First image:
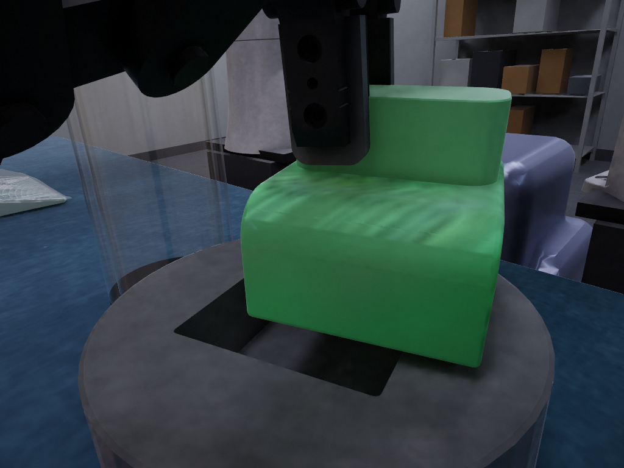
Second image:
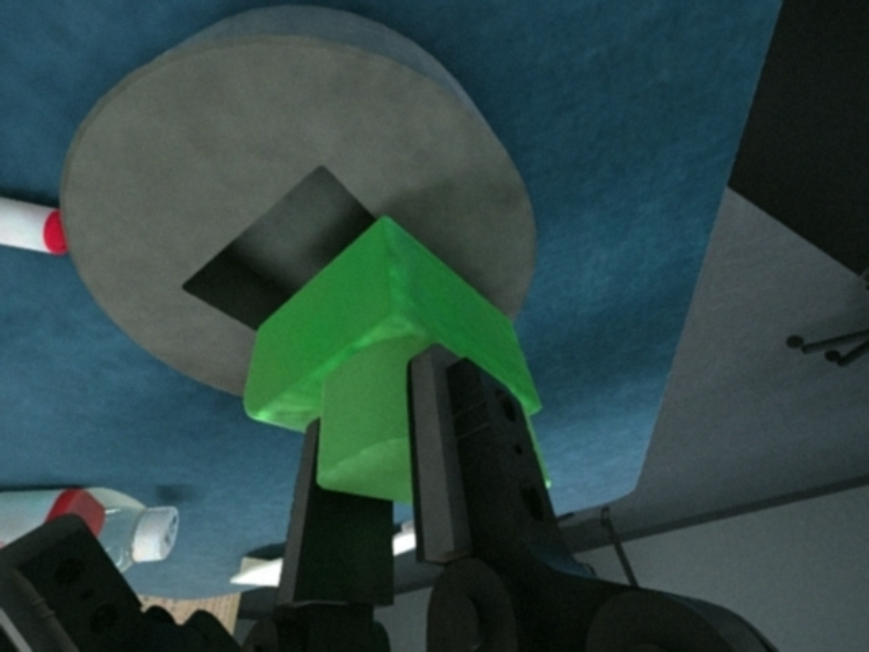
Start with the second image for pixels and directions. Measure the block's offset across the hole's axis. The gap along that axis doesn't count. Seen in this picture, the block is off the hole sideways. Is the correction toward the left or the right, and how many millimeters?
Toward the left, 20.2 mm

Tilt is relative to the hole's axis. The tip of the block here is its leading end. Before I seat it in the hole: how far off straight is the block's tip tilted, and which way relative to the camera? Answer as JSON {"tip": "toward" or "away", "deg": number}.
{"tip": "toward", "deg": 3.2}

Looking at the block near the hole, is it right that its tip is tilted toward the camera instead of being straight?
Yes

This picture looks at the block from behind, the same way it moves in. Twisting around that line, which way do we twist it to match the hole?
Clockwise.

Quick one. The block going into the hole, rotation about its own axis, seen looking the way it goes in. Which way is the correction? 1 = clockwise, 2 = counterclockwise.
1

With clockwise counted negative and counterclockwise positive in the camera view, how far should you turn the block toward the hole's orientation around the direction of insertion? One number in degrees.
-5.9°

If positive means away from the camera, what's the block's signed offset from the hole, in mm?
+6.3 mm

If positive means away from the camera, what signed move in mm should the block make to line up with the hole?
-6.3 mm

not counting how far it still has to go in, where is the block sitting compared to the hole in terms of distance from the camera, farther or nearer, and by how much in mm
farther, 6.3 mm
